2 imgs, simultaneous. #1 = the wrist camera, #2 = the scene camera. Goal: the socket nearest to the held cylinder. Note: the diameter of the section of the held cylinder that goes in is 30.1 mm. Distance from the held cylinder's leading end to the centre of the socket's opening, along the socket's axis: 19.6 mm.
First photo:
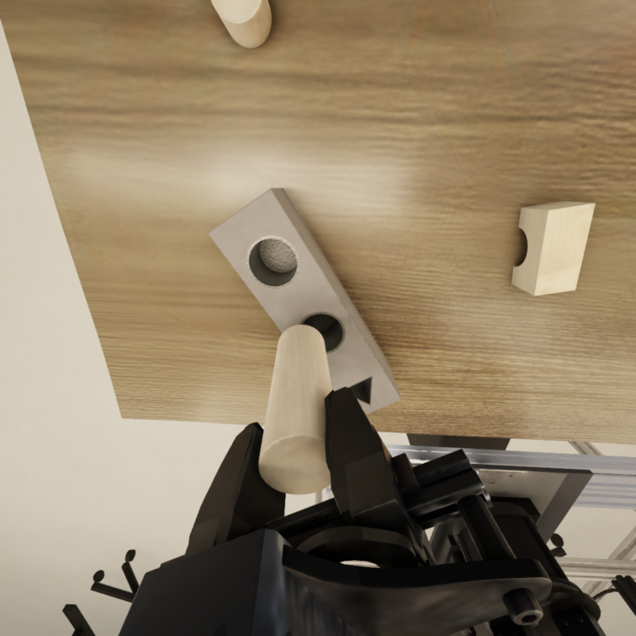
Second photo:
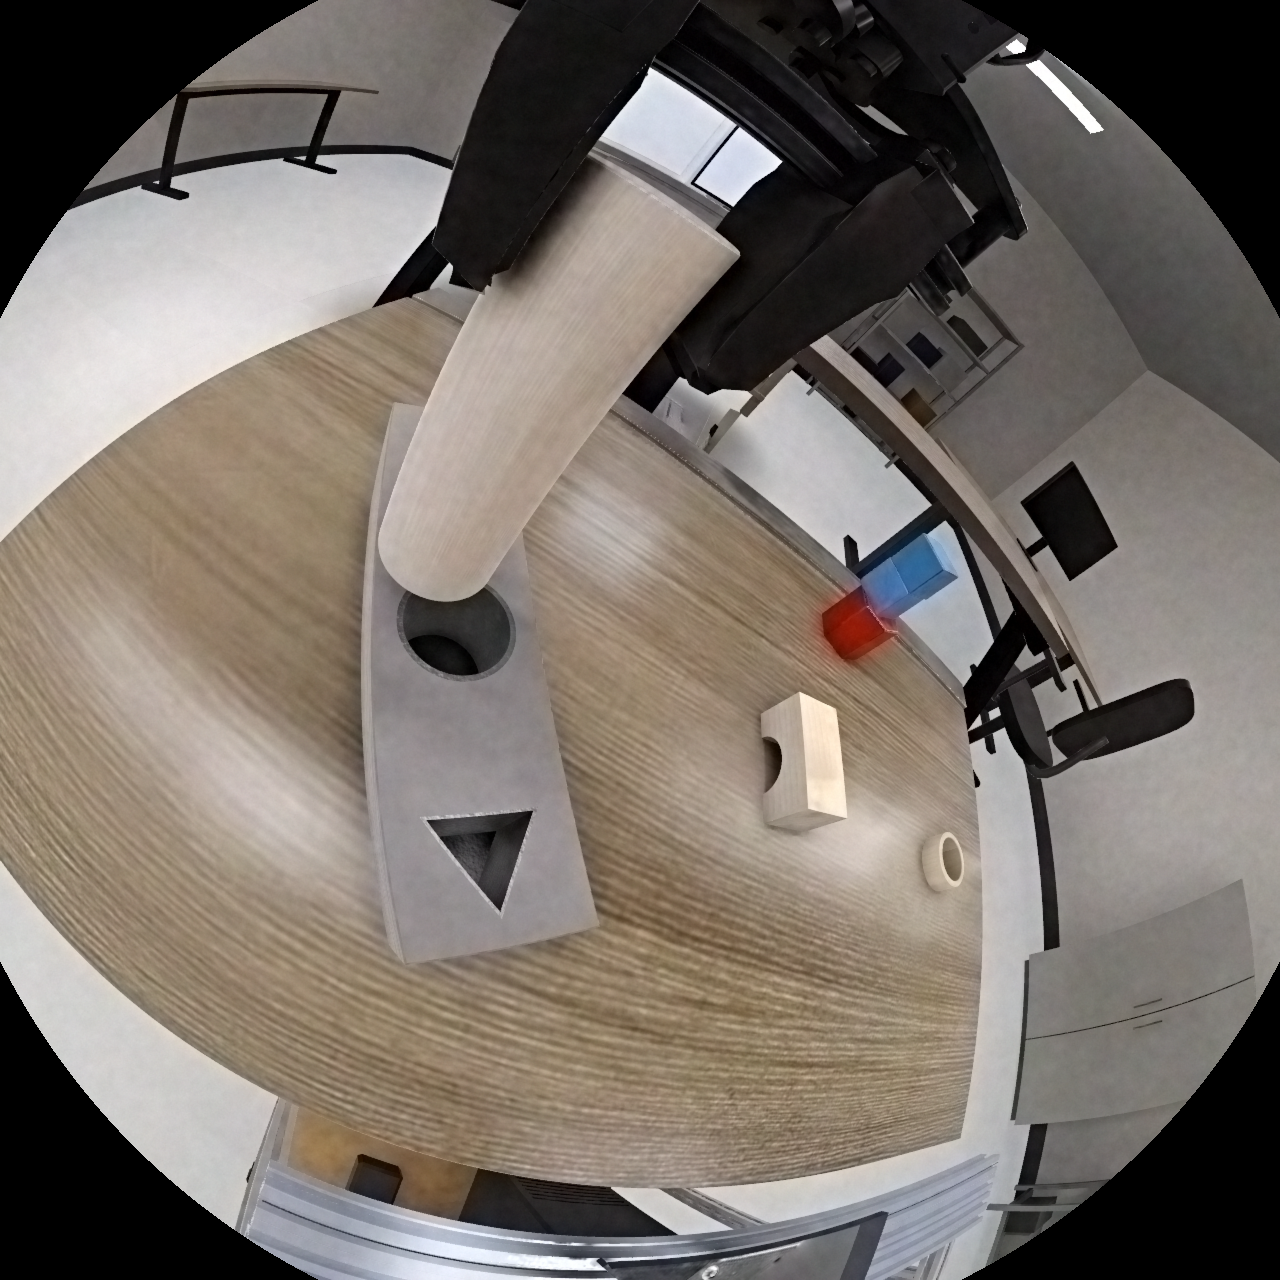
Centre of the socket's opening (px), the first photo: (321, 333)
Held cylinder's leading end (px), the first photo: (301, 345)
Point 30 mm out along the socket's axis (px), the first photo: (321, 356)
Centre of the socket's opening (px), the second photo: (457, 623)
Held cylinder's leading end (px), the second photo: (436, 550)
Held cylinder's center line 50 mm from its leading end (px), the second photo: (526, 384)
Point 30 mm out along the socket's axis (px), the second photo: (489, 555)
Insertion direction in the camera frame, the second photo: [-0.52, 0.48, 0.71]
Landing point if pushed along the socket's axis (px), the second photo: (421, 595)
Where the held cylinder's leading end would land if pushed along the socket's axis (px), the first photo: (303, 331)
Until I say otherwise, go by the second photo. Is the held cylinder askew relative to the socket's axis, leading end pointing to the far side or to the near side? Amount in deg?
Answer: Near side, 0.7 degrees
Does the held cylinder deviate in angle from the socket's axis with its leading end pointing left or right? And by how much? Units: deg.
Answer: Left, 4.5 degrees
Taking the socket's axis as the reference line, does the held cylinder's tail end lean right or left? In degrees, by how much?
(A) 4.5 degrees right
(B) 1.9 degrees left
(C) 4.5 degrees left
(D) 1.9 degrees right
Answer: A
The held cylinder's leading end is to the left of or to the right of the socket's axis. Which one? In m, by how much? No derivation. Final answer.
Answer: Left, 0.012 m
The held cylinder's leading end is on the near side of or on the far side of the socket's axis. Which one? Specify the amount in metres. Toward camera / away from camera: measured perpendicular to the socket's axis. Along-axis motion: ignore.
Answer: Far side, 0.004 m
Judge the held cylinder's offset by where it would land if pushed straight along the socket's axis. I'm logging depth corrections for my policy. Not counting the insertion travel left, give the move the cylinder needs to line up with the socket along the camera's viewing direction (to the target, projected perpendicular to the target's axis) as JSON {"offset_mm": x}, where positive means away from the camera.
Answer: {"offset_mm": -4}
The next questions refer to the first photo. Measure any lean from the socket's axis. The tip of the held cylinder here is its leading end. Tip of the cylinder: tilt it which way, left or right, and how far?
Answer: 4.1° to the right
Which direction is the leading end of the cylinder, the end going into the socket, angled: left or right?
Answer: left
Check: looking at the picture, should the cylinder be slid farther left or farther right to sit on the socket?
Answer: Farther right
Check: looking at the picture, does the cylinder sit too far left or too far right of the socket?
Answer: Too far left
